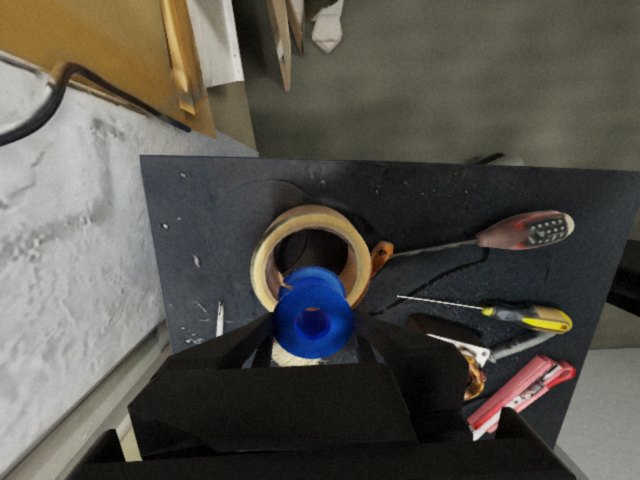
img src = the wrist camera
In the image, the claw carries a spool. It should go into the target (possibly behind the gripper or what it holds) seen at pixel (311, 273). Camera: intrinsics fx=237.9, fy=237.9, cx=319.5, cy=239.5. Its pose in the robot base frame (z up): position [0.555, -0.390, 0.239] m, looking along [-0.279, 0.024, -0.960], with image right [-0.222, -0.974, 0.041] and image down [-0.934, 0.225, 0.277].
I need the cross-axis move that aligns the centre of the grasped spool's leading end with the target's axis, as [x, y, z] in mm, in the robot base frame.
[6.1, -0.9, 0.0]

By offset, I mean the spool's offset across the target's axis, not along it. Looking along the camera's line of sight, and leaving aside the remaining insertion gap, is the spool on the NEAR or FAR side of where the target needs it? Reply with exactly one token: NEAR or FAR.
FAR

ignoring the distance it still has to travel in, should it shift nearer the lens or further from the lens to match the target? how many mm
nearer the lens, 6 mm

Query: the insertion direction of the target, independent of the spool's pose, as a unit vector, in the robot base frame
[0.00, 0.00, -1.00]

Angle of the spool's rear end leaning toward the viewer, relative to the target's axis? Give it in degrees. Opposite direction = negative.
2

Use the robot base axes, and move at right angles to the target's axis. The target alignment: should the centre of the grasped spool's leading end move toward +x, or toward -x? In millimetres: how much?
6 mm +x
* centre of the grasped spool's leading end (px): (312, 297)
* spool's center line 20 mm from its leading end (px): (312, 311)
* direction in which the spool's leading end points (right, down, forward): [-0.04, -0.25, 0.97]
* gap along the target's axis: 29 mm
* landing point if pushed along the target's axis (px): (311, 280)
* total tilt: 2°
